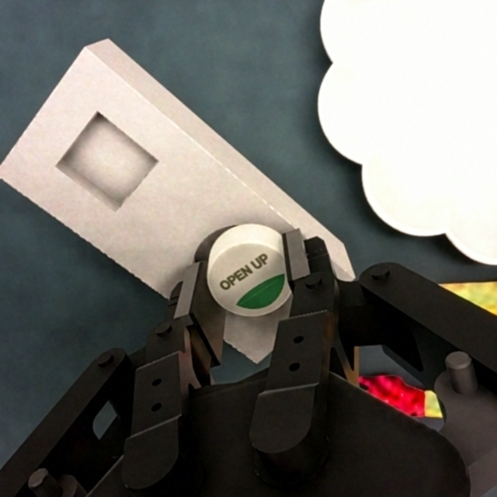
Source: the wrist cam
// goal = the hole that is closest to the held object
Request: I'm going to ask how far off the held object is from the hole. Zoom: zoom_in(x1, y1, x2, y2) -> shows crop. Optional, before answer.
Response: zoom_in(140, 110, 370, 340)
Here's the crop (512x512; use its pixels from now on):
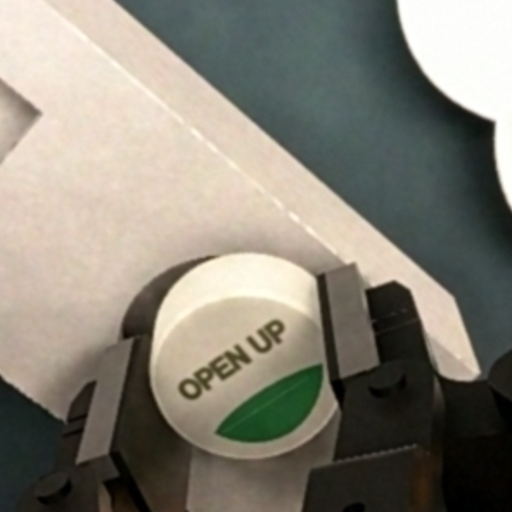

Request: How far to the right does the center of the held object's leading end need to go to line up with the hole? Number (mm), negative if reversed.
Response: -4.1

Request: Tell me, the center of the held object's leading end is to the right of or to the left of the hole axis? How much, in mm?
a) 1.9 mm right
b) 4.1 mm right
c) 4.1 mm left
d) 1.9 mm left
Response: b

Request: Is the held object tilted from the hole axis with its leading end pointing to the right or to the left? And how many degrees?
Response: 0.9° right

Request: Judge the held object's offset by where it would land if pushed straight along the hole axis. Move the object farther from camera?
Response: Yes

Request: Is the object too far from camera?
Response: No

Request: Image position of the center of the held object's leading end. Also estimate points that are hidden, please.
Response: (248, 338)

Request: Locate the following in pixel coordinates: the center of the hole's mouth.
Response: (224, 353)

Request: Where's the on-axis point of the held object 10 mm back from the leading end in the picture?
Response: (247, 367)

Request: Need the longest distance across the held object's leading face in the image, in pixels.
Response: 187

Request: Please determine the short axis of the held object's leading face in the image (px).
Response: 165

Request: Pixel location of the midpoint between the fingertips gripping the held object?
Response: (252, 370)

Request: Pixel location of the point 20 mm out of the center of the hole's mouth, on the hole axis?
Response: (221, 414)

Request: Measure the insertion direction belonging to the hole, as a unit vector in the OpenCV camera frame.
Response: [0.01, -0.45, 0.89]

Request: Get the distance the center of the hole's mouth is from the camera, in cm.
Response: 20.1 cm

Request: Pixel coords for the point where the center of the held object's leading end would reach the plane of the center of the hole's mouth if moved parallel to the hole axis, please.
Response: (248, 329)

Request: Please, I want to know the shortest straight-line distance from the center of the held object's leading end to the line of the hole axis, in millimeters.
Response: 6.3
